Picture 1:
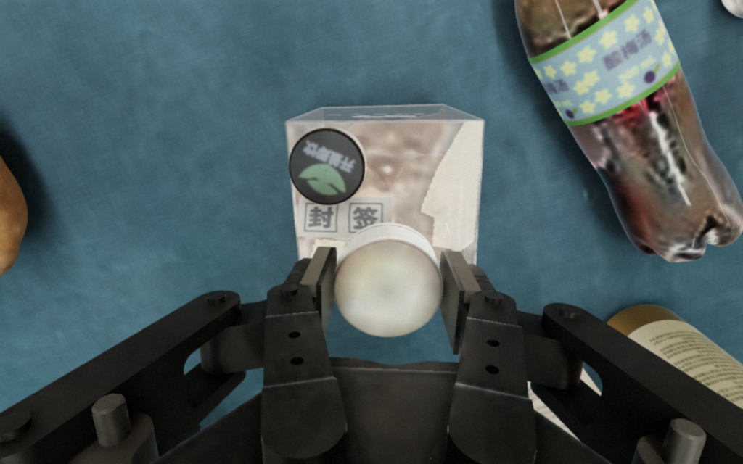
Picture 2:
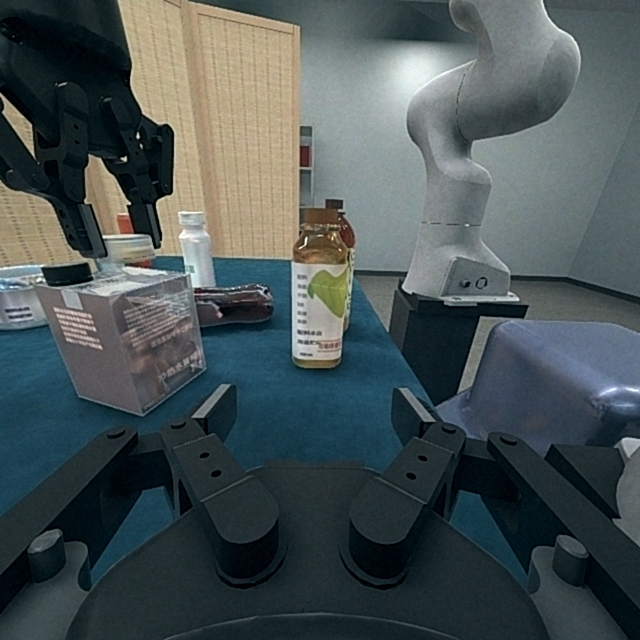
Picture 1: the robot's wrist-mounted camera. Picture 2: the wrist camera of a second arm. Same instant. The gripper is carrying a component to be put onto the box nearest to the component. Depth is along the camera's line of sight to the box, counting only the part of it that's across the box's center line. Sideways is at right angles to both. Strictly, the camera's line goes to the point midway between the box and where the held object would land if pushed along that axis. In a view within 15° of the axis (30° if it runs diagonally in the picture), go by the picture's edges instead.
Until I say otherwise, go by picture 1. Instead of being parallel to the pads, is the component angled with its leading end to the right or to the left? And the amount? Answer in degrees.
left, 0.8°
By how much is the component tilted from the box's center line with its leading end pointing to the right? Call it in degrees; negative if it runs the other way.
0.2
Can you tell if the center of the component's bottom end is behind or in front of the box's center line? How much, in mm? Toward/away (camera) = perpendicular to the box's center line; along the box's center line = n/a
behind, 17 mm
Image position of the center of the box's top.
x=386, y=216
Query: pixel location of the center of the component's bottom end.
x=387, y=269
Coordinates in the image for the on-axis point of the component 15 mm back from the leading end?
x=387, y=286
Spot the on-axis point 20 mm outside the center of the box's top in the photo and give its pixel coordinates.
x=387, y=232
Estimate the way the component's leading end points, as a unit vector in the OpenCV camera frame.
[0.02, -0.33, 0.94]
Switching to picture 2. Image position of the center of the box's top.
x=119, y=278
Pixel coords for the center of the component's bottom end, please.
x=128, y=259
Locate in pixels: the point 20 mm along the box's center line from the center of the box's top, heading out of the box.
x=113, y=255
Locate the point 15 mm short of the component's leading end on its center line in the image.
x=123, y=240
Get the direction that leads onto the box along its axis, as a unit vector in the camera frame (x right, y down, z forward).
[-0.03, 0.92, 0.39]
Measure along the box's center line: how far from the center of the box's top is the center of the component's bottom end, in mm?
18 mm
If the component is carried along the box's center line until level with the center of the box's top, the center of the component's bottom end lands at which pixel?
x=133, y=280
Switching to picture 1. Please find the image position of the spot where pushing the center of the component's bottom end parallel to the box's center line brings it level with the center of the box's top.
x=386, y=252
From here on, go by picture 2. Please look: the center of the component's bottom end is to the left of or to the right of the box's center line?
right
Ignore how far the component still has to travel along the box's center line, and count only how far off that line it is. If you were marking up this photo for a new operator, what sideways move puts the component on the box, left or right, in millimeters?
Left, 10 mm
